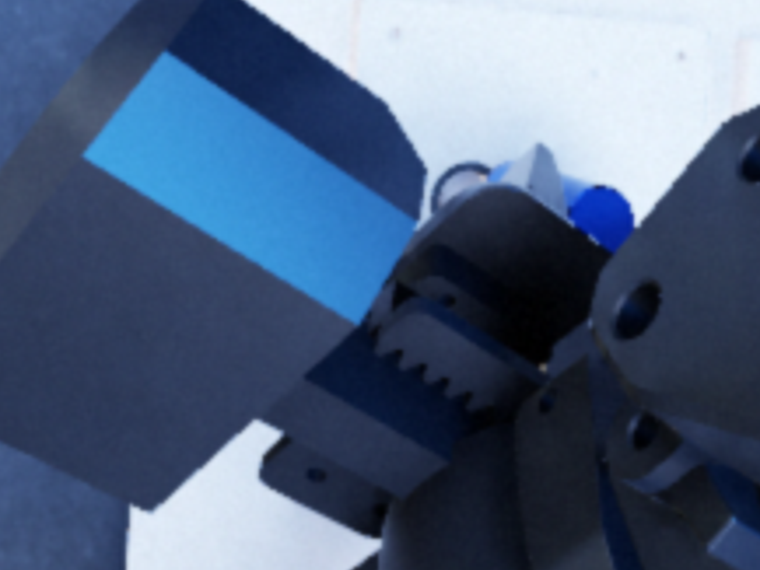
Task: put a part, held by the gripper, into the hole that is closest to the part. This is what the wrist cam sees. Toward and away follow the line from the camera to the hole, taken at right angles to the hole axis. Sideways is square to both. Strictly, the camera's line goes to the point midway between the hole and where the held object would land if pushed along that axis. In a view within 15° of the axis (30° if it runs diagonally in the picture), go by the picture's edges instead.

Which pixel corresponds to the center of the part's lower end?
[511, 191]
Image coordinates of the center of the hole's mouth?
[468, 201]
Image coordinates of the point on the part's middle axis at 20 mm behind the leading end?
[542, 202]
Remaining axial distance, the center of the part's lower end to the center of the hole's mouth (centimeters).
Unclear at this size: probably 0.80 to 3.40 cm. A closer look would help.
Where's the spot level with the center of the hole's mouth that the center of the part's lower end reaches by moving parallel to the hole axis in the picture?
[485, 183]
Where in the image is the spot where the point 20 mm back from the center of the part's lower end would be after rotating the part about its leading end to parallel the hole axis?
[543, 201]
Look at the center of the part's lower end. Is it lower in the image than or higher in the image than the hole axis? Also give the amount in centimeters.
0.63 cm higher
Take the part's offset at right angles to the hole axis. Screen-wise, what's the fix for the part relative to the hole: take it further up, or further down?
Take it further down on the screen.
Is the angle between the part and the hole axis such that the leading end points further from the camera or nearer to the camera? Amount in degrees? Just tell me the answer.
0°
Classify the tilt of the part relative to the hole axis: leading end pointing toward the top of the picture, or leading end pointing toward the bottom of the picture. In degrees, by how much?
1° up
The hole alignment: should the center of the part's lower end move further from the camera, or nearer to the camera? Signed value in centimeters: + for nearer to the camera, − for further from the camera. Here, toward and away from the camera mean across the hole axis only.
0.31
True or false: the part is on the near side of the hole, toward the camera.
False
